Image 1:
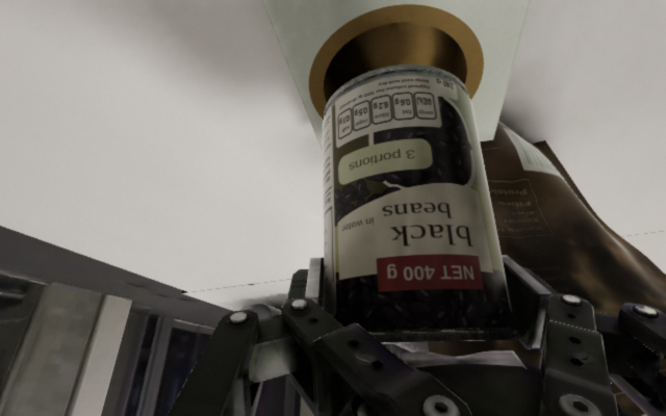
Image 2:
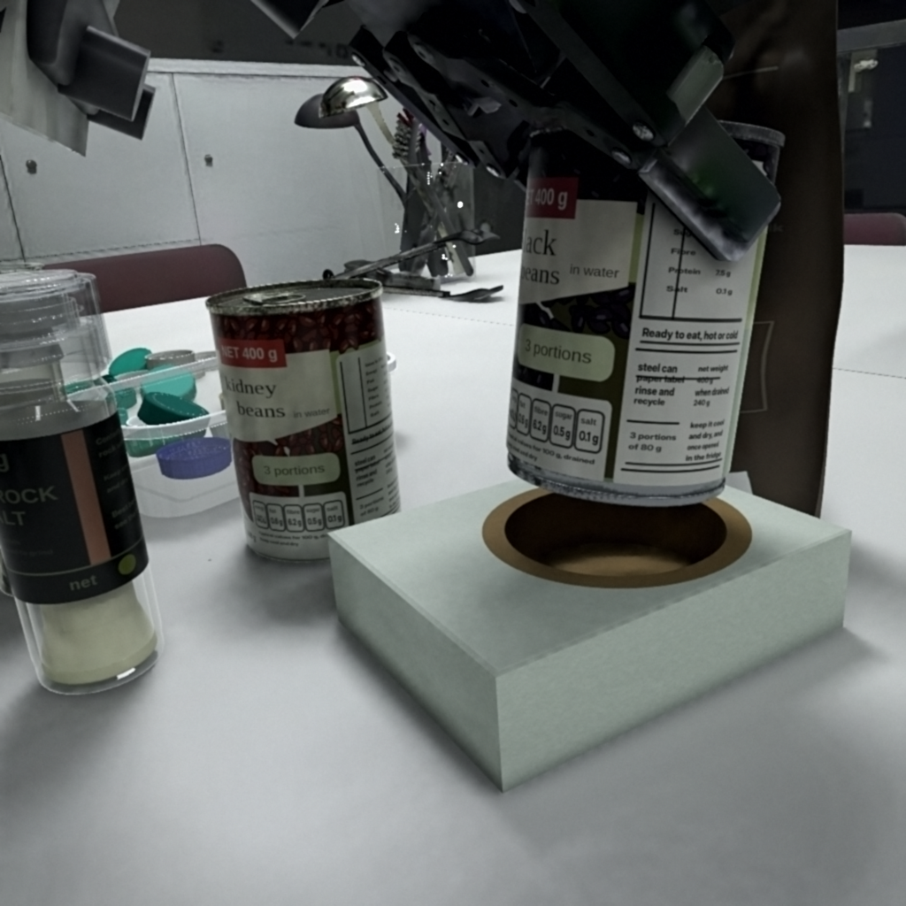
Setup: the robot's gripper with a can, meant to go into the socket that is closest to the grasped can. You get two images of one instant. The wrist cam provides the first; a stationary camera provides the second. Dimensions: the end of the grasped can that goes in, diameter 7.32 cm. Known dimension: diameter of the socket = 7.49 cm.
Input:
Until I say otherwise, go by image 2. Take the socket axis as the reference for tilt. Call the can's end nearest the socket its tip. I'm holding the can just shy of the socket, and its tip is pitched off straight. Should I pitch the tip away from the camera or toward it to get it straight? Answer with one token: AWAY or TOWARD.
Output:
AWAY

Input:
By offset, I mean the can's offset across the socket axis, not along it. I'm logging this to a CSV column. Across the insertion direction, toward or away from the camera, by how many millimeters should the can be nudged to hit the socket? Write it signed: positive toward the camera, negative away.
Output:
-1

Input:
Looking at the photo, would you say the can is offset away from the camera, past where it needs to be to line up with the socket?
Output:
No

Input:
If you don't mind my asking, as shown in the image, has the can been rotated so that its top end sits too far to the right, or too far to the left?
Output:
Its top end sits 7° too far to the right.

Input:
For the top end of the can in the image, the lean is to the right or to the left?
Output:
right

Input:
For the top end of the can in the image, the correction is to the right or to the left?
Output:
left
